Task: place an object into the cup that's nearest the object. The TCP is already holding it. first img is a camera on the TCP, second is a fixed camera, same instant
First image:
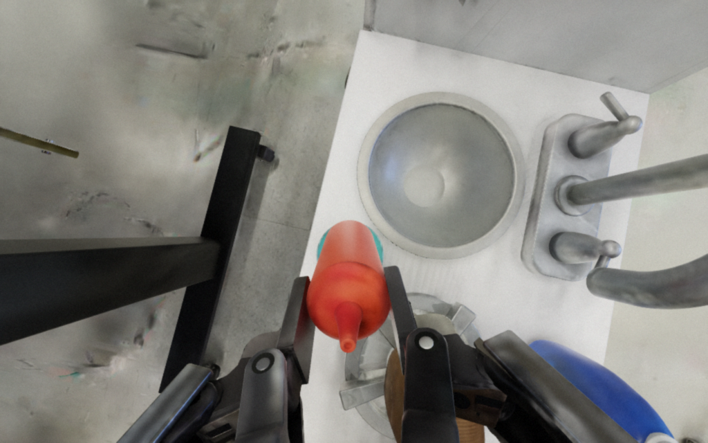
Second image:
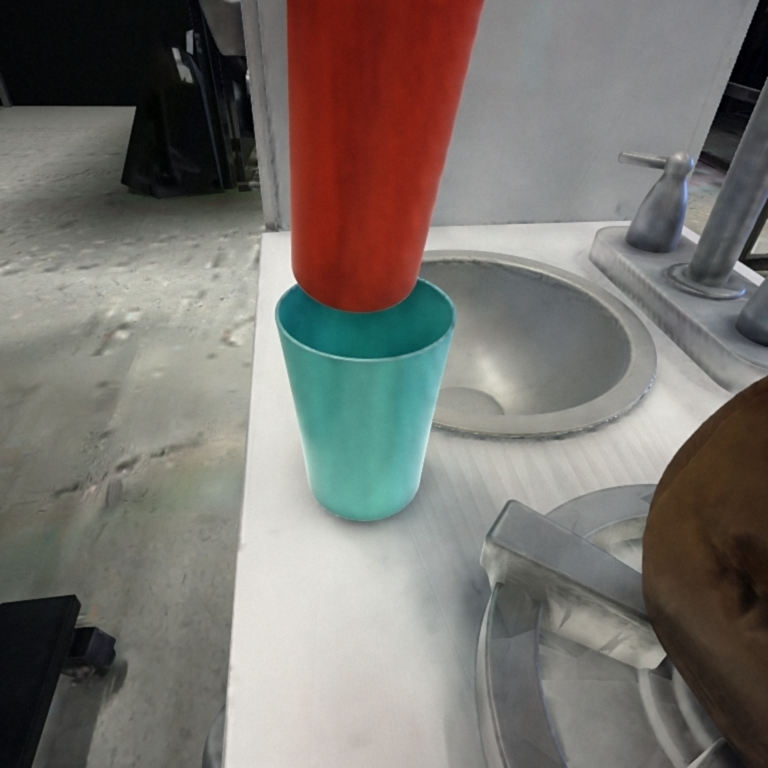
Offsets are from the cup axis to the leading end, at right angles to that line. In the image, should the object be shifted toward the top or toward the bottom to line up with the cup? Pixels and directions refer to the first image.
Toward the bottom
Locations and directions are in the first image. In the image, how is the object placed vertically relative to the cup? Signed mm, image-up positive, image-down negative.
+8.5 mm
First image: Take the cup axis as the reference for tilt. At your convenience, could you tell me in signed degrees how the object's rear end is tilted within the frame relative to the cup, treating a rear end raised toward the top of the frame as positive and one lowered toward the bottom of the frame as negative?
-16°
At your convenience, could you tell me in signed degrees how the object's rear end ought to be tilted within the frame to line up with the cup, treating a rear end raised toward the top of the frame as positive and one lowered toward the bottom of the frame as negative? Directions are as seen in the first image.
+16°
